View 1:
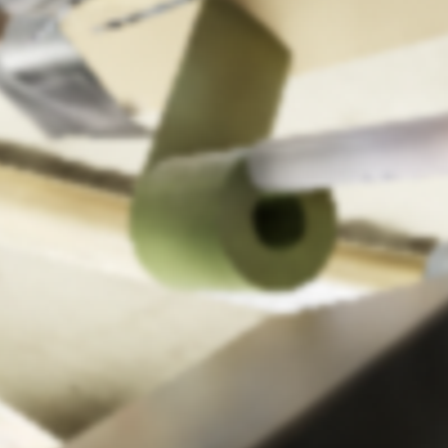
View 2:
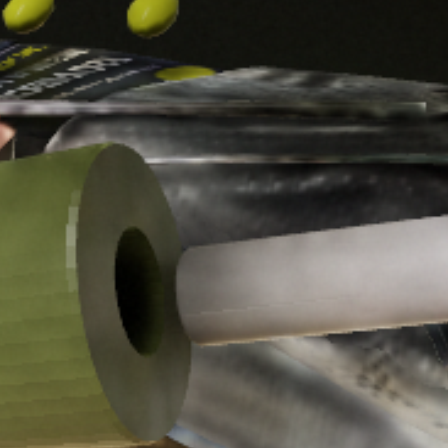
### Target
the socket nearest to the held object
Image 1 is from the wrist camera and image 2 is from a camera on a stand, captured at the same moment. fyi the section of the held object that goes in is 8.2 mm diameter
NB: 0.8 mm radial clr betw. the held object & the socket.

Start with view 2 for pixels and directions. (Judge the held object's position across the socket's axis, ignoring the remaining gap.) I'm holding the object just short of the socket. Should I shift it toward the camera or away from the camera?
I should shift it toward the camera.

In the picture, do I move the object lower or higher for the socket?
Move it higher in the picture.
